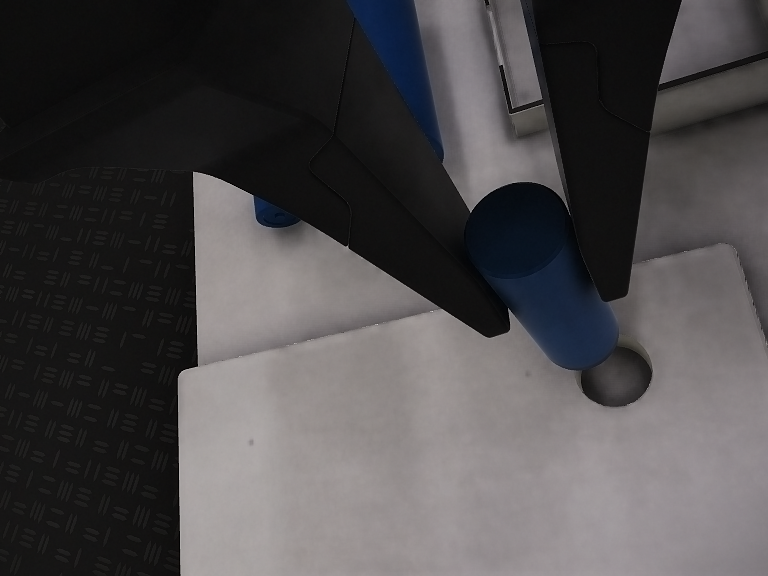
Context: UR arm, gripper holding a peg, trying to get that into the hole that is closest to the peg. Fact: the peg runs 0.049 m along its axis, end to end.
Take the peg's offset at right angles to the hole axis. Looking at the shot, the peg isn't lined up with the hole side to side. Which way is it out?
Left
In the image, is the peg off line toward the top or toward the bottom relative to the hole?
Toward the top
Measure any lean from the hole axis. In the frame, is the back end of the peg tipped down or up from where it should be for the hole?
up
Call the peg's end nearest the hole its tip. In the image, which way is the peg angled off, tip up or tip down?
Tip down
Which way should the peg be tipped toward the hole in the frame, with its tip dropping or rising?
rising
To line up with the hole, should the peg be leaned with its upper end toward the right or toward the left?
Its upper end should be leaned toward the right.
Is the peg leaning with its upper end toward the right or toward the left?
Its upper end is leaning toward the left.
